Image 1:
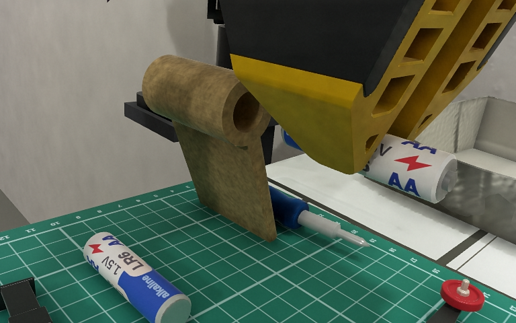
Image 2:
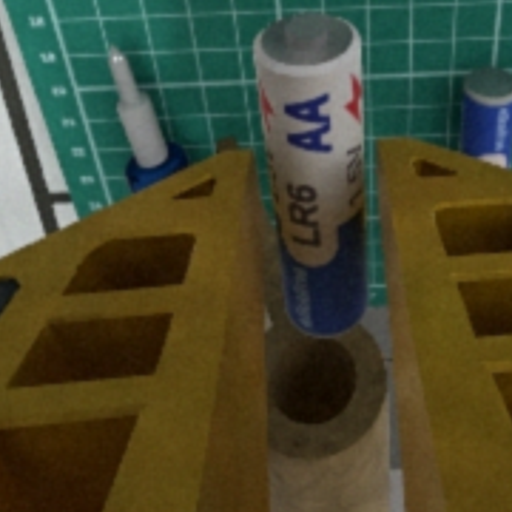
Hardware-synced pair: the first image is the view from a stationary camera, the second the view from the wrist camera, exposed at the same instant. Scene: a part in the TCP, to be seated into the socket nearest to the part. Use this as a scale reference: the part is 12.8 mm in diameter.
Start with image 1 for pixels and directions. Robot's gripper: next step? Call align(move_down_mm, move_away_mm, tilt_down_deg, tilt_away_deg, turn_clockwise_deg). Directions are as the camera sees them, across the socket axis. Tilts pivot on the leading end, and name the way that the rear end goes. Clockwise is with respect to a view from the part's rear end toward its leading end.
align(0.5, 4.1, -1, 0, 0)
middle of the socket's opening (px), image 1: (248, 112)
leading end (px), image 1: (293, 125)
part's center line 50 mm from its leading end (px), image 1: (449, 181)
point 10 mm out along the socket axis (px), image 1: (269, 119)
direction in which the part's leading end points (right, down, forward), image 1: [-0.71, -0.32, 0.63]
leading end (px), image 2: (327, 302)
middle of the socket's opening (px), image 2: (313, 377)
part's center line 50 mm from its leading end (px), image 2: (306, 32)
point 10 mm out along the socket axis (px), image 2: (309, 343)
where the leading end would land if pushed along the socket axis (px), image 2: (335, 386)
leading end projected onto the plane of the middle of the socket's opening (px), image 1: (241, 108)
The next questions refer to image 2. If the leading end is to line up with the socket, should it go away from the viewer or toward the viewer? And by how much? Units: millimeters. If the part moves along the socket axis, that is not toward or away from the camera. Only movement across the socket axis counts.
away, 2.1 mm
